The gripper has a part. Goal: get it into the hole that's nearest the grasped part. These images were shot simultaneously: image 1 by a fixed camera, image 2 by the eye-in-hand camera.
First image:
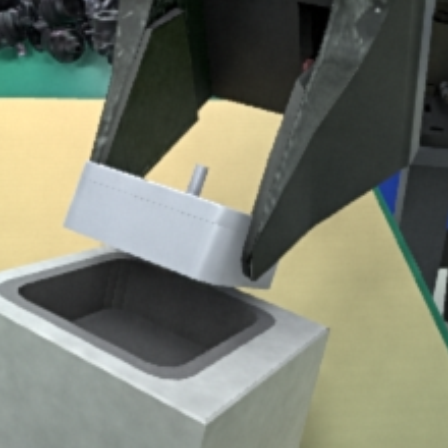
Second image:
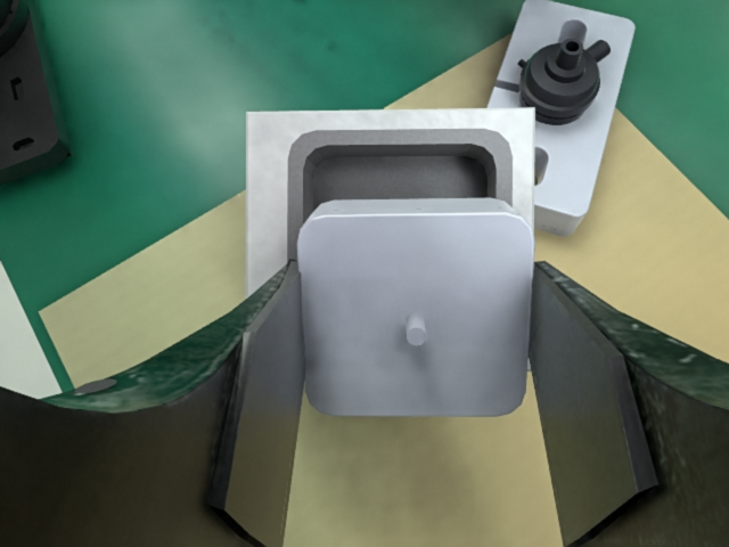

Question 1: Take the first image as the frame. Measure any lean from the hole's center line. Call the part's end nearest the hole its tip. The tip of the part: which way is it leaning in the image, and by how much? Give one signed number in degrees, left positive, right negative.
7°
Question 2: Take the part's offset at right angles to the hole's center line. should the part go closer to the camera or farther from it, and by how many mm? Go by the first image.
closer to the camera, 16.0 mm
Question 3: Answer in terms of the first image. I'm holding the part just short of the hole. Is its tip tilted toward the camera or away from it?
Toward the camera.
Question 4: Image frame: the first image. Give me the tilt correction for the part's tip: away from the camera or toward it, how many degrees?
Away from the camera, 14°
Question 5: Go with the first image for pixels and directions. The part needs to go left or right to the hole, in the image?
Left
